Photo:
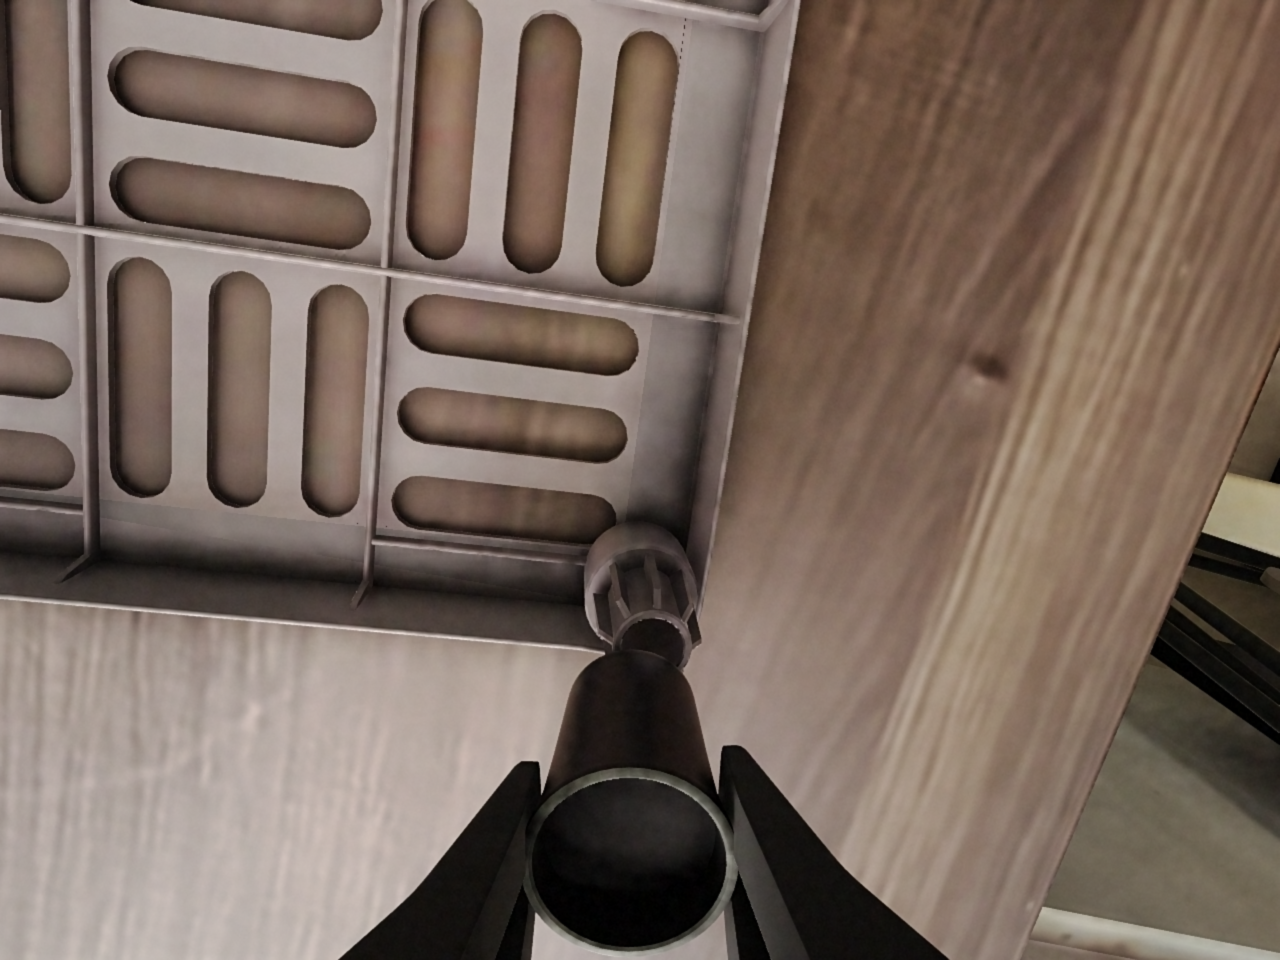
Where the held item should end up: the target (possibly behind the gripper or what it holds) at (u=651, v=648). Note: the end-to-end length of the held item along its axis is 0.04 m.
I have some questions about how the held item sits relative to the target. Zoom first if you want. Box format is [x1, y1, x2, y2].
[440, 560, 810, 930]
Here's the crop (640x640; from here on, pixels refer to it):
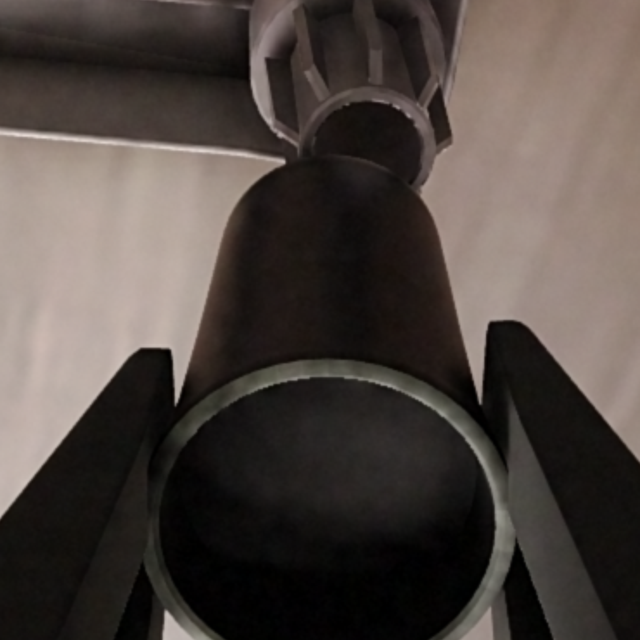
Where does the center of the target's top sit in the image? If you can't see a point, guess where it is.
(366, 152)
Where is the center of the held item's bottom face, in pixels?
(331, 250)
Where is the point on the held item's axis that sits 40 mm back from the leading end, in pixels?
(327, 530)
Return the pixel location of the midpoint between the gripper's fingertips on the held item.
(328, 391)
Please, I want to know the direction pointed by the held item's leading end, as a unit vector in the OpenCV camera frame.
[0.00, -0.21, 0.98]
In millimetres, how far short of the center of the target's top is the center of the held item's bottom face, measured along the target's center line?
1 mm
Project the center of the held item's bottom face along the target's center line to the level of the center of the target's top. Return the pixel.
(330, 242)
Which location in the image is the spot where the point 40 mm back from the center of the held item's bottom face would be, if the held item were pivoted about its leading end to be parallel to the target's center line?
(370, 532)
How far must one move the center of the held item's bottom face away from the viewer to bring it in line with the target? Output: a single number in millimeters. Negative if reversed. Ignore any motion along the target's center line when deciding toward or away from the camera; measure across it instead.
-9
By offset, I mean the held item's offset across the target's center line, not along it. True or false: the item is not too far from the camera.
False
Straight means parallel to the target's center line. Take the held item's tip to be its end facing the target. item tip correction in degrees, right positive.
-4.4
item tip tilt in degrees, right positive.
4.4
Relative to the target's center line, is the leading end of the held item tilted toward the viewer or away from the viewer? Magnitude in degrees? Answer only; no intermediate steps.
away, 1.1 degrees
